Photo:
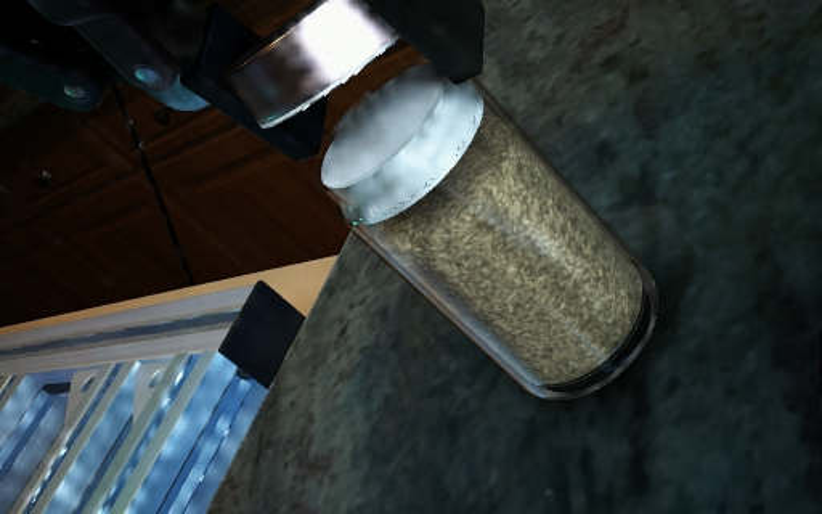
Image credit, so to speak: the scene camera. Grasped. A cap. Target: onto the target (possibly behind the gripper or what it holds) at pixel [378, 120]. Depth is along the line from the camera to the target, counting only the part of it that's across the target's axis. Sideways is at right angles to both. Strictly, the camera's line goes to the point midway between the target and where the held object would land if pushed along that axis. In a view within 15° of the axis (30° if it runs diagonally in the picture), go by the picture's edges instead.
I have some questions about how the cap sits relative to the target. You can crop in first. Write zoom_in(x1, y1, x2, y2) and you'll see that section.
zoom_in(160, 0, 470, 310)
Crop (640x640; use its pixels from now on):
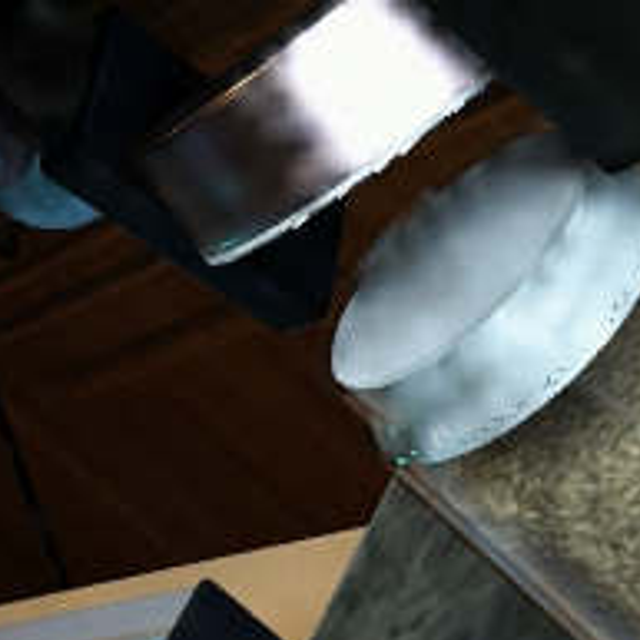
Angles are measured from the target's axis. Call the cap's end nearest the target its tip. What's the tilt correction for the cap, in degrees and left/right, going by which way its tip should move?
8° right
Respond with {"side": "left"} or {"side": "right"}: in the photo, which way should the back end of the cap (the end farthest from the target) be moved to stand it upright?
{"side": "left"}
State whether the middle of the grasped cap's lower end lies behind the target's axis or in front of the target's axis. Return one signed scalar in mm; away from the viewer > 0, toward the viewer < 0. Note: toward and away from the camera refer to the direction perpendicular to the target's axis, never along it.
8.3
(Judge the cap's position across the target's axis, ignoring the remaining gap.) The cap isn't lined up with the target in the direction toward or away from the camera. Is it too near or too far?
Too far
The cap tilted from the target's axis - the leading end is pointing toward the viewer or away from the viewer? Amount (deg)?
toward, 11°
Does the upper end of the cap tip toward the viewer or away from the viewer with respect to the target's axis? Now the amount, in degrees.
away, 11°
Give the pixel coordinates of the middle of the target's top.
(450, 249)
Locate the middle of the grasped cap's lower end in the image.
(377, 141)
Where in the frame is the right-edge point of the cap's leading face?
(547, 15)
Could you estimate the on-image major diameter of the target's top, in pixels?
380 px
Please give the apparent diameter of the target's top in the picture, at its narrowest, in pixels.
136 px
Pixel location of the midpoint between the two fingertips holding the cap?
(484, 195)
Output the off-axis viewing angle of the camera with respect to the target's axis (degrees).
69°
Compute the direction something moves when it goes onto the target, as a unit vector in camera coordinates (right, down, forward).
[0.64, 0.61, 0.47]
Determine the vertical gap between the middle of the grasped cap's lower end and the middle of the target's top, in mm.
11.3 mm
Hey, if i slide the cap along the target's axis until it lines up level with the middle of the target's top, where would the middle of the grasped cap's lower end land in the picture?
(447, 213)
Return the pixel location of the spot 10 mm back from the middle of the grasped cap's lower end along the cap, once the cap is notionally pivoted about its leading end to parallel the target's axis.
(312, 73)
